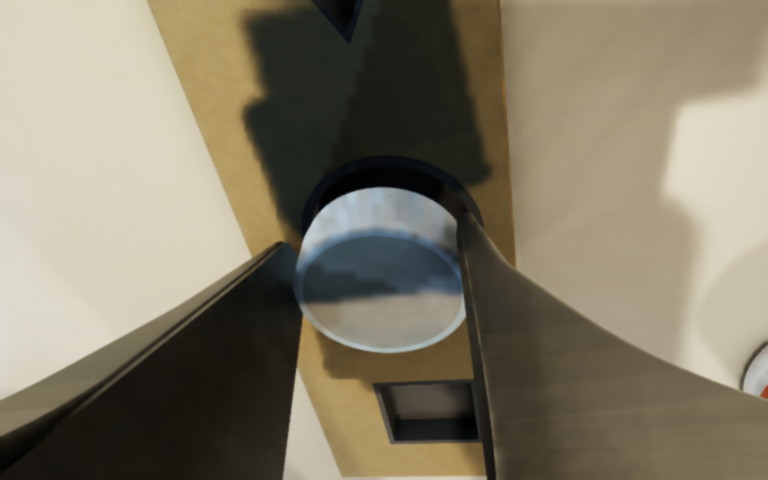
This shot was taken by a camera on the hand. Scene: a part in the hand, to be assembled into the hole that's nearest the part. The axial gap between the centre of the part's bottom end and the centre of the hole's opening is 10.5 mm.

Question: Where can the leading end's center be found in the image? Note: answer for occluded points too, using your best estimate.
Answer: (386, 253)

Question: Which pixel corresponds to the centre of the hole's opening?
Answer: (391, 237)

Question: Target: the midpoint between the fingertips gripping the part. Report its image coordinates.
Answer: (370, 240)

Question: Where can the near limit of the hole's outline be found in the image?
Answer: (403, 166)

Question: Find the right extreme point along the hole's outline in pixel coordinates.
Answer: (471, 250)

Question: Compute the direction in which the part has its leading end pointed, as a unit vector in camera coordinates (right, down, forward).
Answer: [0.07, -0.64, 0.76]

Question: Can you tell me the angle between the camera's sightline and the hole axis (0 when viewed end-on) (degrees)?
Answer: 36°

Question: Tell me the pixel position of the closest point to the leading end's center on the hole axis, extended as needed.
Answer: (387, 262)

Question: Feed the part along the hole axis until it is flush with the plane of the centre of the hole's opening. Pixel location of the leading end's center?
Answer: (390, 228)

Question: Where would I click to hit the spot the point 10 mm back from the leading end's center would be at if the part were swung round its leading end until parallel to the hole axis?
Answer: (381, 280)

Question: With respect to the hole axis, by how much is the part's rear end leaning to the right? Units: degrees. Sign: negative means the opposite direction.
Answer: +3

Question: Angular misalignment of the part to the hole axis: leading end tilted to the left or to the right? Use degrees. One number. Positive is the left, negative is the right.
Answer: +3

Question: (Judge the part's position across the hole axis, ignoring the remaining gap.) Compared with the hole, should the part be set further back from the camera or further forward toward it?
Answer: Further back

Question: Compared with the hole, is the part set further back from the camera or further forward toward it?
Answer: Further forward

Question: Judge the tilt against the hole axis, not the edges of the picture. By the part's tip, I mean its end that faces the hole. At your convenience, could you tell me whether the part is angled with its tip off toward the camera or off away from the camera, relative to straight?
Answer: Toward

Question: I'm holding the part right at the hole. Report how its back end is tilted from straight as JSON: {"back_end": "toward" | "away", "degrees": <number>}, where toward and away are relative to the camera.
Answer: {"back_end": "away", "degrees": 4}
